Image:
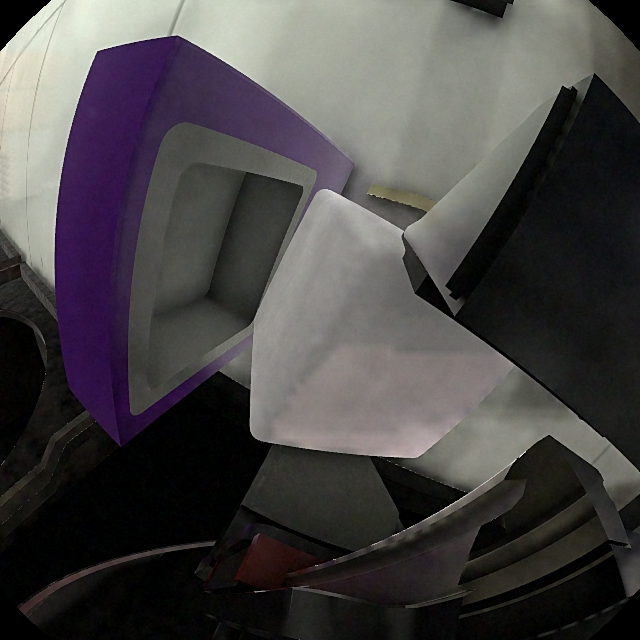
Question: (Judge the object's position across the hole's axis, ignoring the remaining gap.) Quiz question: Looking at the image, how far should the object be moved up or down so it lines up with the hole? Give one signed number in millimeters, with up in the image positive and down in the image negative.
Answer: -2.9 mm
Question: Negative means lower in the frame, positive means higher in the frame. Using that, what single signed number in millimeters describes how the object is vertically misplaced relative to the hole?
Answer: +2.9 mm
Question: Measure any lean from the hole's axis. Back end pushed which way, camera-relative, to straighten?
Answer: Toward the camera.
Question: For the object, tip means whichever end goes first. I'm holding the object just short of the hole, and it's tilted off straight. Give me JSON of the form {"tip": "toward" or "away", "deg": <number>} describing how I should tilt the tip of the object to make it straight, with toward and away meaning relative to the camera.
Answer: {"tip": "away", "deg": 29.9}
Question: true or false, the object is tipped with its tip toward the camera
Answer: true
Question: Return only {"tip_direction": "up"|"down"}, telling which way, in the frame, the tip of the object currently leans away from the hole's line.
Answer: {"tip_direction": "down"}
